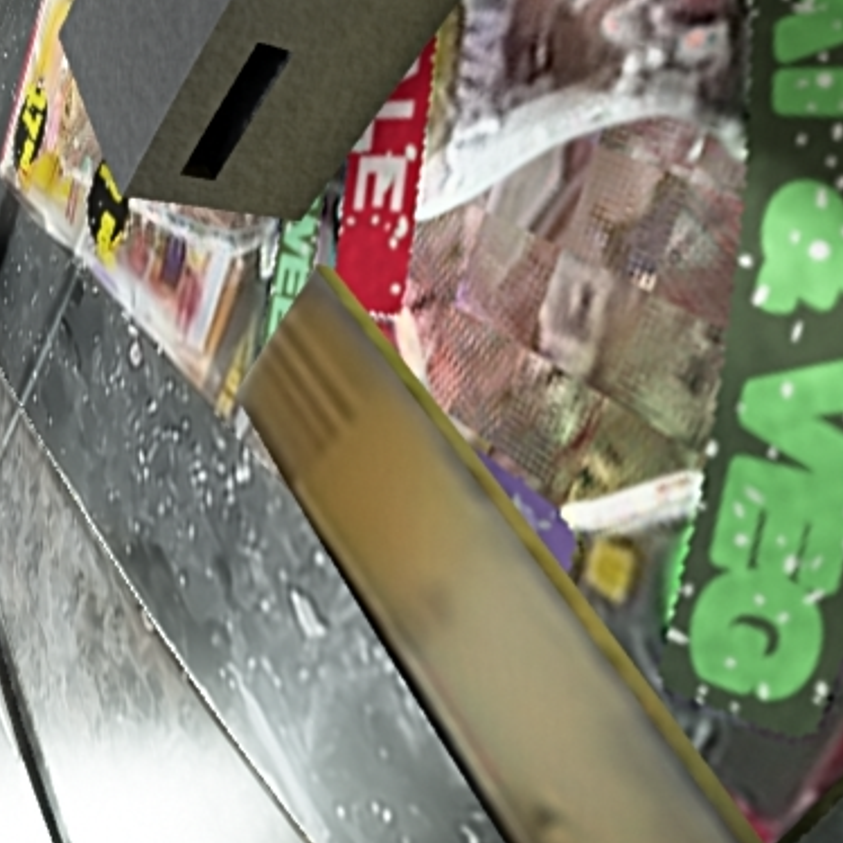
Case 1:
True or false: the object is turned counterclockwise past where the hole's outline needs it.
False
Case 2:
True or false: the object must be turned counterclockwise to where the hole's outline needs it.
True
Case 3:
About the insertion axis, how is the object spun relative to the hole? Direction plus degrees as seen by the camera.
CW 4.8°
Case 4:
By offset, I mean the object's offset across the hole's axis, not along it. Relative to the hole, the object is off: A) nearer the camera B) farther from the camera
B
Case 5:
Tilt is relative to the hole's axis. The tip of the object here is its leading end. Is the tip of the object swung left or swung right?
It's swung left.
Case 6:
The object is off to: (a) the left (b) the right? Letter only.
a
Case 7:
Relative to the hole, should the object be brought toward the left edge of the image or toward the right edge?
It should be brought toward the right edge.
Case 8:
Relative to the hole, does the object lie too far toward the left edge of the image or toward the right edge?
It lies too far toward the left edge.
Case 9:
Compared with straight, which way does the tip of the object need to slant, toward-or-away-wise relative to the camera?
Toward the camera
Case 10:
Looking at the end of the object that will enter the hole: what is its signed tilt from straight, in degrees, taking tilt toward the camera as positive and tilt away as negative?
-7.3°
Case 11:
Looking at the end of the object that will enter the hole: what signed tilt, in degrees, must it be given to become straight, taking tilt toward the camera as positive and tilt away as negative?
7.3°
